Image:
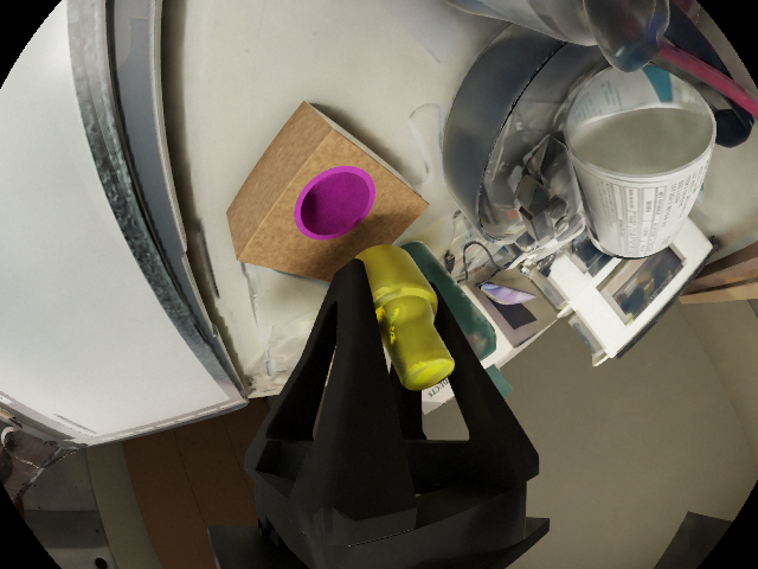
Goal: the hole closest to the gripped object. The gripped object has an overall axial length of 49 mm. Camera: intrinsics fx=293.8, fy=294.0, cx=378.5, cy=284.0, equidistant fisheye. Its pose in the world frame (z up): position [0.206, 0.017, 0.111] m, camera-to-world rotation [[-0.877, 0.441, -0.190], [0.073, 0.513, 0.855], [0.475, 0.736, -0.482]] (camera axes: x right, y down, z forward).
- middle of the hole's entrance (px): (335, 205)
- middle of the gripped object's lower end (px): (378, 275)
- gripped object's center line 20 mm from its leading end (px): (395, 309)
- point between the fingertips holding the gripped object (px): (386, 277)
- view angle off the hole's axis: 44 degrees
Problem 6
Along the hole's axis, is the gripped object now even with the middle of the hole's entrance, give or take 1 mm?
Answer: no
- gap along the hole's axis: 26 mm
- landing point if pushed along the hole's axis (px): (350, 233)
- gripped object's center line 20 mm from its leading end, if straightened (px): (405, 316)
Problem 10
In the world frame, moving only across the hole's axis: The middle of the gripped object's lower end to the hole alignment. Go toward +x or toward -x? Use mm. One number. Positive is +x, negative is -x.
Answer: 3
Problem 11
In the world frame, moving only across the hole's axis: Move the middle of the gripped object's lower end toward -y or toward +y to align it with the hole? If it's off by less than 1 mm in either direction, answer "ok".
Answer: -y
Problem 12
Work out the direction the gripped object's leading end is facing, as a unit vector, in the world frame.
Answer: [-0.15, 0.32, -0.93]
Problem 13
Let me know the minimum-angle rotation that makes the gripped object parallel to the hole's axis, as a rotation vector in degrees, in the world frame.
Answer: [-19, -9, 0]
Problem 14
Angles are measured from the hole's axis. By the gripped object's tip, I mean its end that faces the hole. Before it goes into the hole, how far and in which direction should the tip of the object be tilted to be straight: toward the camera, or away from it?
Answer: 21° toward the camera
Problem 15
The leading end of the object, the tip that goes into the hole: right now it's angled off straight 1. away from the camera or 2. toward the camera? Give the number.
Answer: 1
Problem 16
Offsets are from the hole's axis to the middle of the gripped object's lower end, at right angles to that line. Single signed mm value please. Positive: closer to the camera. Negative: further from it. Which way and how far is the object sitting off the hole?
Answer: -19
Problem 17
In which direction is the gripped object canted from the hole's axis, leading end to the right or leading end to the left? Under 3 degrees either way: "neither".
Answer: right
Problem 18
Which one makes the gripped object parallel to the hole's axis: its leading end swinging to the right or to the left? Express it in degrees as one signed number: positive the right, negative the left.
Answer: -4
